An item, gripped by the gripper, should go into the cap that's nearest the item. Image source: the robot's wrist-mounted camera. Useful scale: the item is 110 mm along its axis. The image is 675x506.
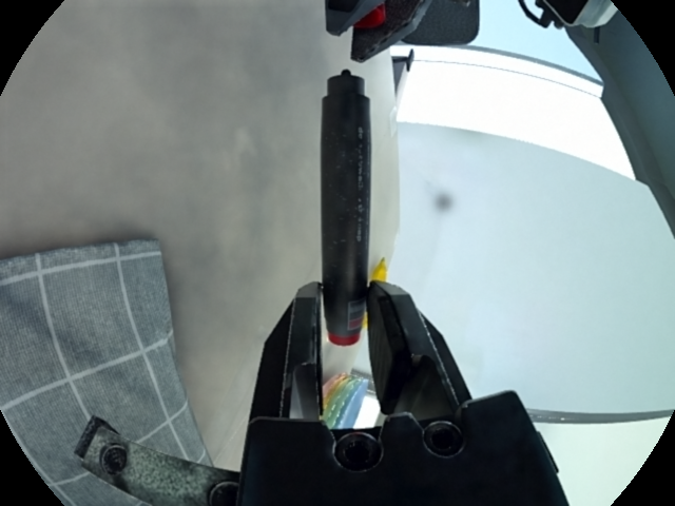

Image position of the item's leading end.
(346, 69)

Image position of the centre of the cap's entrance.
(360, 16)

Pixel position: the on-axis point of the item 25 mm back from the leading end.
(346, 131)

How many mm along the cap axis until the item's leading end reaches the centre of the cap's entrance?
24.2 mm

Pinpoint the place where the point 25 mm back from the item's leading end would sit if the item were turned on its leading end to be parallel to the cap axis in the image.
(339, 130)

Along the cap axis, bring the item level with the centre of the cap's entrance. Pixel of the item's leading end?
(351, 19)

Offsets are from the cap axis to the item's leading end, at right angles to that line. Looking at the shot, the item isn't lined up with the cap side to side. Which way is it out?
Left

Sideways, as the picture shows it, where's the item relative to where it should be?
Too far left

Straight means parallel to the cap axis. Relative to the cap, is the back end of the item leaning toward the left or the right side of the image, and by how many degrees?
Toward the right side, 5 degrees

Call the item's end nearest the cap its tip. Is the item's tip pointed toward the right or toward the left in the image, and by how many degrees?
Toward the left, 5°

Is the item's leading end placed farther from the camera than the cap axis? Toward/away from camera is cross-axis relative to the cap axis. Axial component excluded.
Yes

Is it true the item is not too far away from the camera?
No

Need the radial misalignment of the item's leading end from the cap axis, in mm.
4.8
